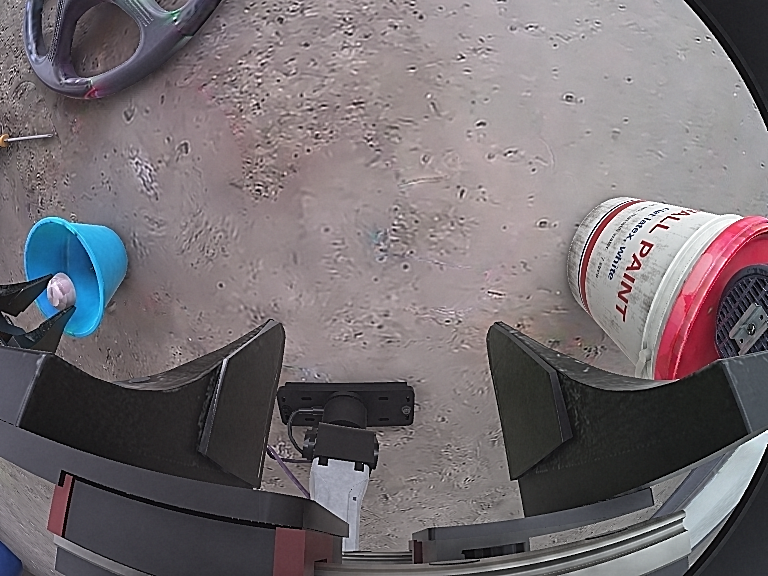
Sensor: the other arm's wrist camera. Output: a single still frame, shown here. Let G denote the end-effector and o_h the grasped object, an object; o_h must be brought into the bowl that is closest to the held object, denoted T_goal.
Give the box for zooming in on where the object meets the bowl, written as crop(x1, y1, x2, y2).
crop(0, 170, 240, 410)
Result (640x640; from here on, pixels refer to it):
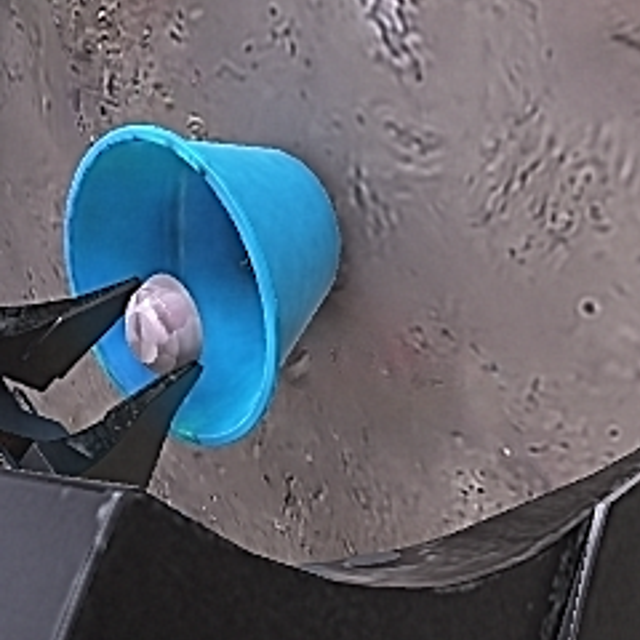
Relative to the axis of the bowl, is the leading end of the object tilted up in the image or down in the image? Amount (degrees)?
4.5° down
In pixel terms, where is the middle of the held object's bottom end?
(170, 324)
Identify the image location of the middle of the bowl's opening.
(177, 284)
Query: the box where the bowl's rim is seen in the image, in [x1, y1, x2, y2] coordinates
[95, 145, 276, 413]
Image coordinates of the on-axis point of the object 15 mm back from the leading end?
(150, 333)
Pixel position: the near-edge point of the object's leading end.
(197, 309)
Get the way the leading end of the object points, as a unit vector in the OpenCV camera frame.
[-0.01, -0.29, 0.96]
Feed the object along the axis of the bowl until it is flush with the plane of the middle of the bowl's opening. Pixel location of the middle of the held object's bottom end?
(187, 314)
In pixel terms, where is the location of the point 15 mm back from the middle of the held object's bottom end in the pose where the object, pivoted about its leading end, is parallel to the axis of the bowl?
(151, 335)
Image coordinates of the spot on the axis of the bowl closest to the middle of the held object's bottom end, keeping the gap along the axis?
(161, 293)
